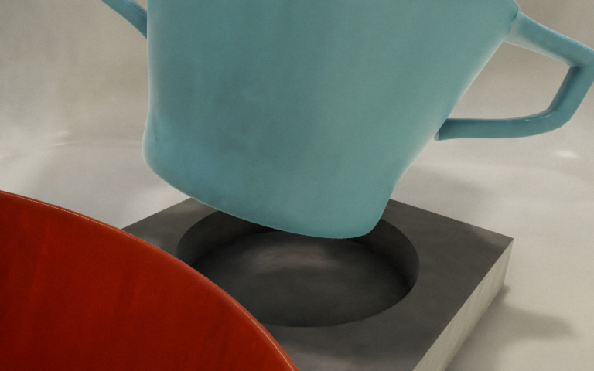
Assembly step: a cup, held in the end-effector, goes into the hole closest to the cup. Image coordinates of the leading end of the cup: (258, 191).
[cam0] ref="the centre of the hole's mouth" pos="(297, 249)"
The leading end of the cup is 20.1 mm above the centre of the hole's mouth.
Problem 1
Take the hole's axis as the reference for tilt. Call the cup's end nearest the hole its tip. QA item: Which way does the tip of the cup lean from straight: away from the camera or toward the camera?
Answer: The tip leans 11° toward the camera.
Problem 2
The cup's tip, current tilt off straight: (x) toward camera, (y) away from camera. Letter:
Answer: x
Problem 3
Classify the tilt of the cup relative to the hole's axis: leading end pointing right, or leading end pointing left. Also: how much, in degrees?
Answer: 17 deg left
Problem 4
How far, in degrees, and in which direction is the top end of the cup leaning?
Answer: 17° to the right
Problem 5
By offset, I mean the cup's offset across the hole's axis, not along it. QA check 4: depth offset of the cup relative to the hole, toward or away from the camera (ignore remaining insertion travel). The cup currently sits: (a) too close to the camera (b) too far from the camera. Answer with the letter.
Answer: a
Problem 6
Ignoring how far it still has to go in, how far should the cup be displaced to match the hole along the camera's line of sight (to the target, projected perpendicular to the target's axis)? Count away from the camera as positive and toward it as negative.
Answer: +1.7 mm
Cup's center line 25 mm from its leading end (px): (286, 108)
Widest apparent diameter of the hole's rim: 245 px
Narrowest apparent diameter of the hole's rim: 128 px
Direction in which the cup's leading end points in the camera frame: [-0.32, 0.92, 0.21]
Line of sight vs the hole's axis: 59 deg
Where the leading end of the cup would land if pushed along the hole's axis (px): (257, 251)
